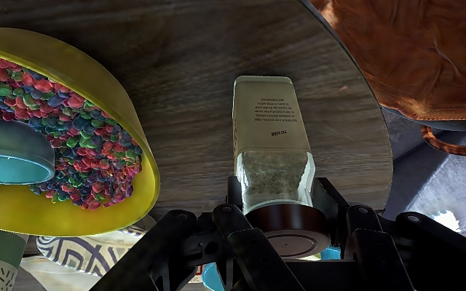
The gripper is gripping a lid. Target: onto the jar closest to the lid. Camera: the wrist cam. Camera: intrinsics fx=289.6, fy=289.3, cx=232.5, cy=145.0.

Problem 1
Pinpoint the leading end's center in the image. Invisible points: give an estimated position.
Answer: (282, 222)
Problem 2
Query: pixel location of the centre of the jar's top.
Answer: (277, 219)
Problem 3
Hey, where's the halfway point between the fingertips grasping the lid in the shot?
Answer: (275, 189)
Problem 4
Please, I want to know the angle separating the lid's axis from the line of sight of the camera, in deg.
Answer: 66.9°
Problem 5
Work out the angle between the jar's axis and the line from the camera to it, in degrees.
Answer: 62.2°
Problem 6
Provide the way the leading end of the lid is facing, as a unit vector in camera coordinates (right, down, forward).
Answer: [0.00, -0.78, 0.62]
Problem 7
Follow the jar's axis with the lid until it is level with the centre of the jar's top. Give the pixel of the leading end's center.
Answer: (281, 219)
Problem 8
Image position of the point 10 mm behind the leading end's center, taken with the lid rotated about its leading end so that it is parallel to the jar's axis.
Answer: (284, 241)
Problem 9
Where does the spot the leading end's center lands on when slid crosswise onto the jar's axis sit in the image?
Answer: (278, 222)
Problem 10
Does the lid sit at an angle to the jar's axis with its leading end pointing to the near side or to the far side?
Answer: Near side
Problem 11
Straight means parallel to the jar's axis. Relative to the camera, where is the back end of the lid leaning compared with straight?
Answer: Away from the camera
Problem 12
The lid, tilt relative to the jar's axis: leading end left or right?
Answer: Right
